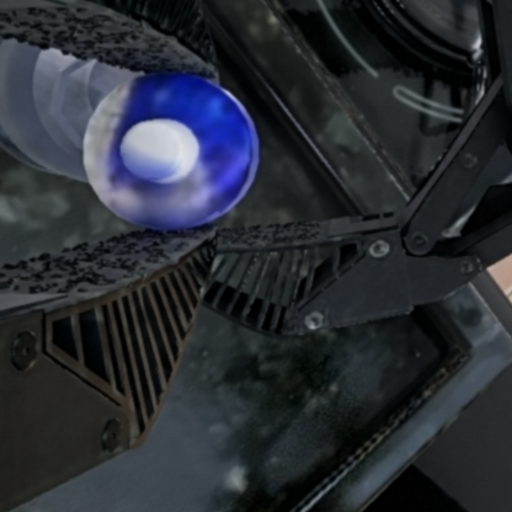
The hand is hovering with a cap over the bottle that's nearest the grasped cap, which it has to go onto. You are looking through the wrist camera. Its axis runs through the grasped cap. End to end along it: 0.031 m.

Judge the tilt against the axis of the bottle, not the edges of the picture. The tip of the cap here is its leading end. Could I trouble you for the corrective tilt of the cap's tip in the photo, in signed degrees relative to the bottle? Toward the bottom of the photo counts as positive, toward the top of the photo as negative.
-5°
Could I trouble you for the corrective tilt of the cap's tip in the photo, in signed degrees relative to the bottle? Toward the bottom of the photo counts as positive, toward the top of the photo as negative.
-5°
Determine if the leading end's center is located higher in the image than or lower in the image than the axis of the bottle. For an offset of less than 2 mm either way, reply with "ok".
Lower
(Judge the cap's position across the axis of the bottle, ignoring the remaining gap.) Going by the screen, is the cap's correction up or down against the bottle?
The correction is up on the screen.
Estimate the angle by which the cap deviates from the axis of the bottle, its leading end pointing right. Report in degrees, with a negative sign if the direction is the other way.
19
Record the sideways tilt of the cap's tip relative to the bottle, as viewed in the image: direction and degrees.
Right, 19°
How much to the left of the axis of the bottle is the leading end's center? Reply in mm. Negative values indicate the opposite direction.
-7.9
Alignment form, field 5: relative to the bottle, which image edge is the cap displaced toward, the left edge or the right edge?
Right edge
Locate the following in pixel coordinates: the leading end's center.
(181, 151)
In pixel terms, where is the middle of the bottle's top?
(114, 102)
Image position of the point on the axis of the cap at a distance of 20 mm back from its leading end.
(163, 150)
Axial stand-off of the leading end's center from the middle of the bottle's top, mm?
Hard to tell when looking along the axis: roughly 24 to 49 mm. A look from the side would settle it.
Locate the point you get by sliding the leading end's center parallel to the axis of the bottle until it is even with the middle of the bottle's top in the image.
(153, 142)
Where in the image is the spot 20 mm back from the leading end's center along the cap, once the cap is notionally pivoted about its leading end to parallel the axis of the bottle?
(202, 158)
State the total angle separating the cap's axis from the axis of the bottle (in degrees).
20°
